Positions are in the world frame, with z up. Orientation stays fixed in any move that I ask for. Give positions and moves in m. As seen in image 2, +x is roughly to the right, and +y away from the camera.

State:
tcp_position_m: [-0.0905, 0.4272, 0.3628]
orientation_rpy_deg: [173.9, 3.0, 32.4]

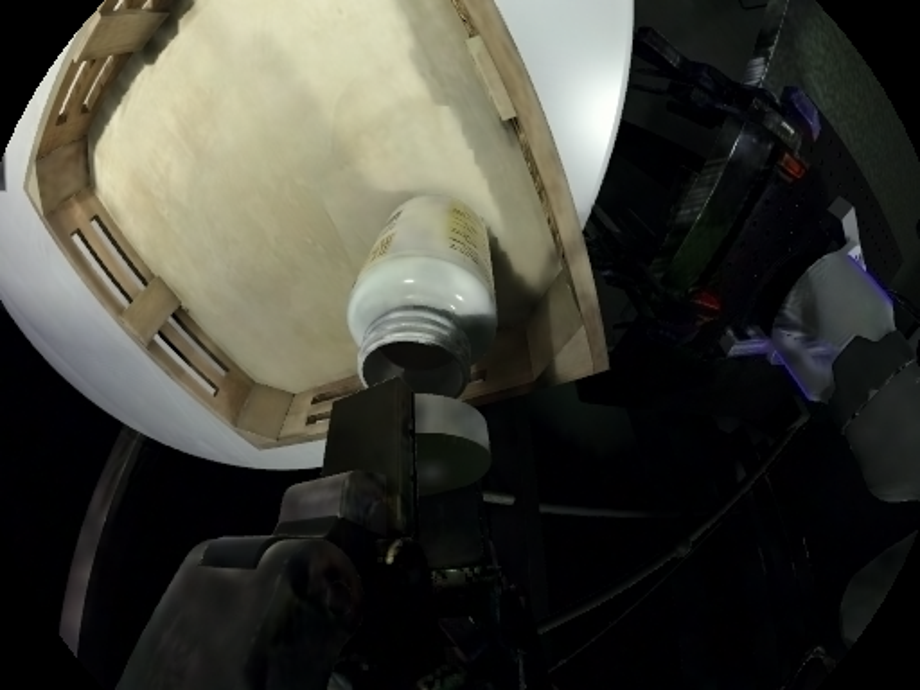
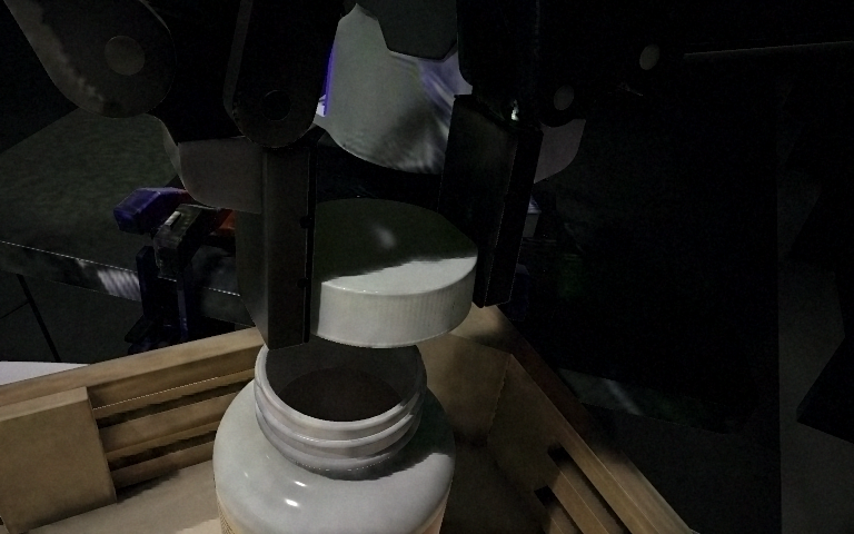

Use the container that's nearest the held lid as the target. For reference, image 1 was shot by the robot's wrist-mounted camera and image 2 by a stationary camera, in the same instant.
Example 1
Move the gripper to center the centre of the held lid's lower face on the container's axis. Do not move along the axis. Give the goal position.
[-0.0954, 0.4231, 0.3628]
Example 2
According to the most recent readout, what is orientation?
[173.9, 3.0, 32.4]
